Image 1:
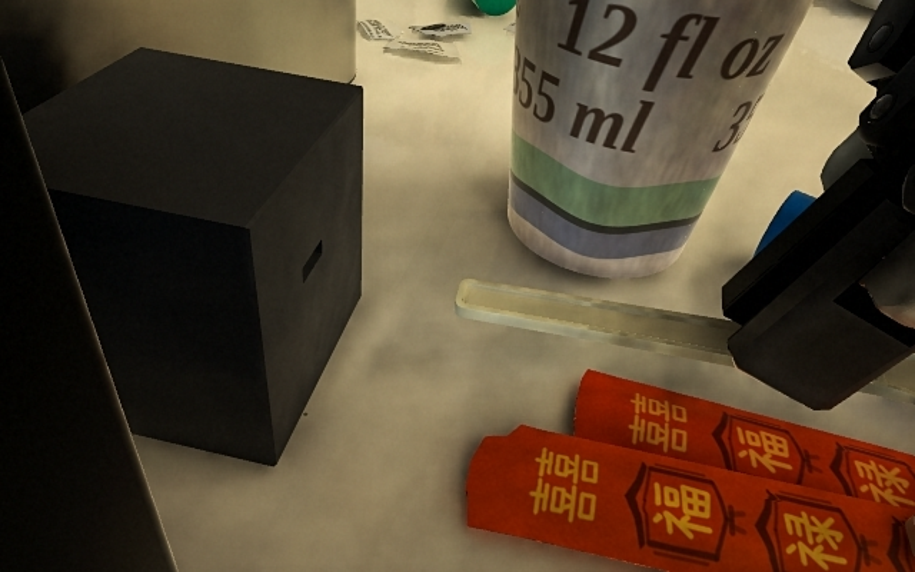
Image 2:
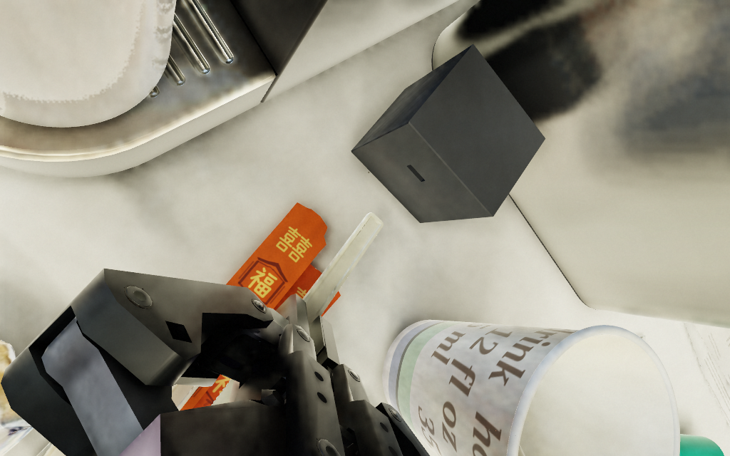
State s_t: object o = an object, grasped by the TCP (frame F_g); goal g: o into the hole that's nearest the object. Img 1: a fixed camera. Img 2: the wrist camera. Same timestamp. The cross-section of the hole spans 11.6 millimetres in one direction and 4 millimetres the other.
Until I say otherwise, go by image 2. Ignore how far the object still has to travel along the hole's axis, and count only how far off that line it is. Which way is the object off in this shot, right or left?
It's off to the left.

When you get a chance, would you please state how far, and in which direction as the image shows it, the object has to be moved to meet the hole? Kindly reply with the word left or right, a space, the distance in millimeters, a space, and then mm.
right 2 mm

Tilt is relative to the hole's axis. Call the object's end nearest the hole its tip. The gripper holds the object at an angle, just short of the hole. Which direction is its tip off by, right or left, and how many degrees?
Left, 2 degrees

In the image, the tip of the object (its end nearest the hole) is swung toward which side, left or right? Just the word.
left

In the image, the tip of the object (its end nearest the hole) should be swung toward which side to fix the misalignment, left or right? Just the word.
right
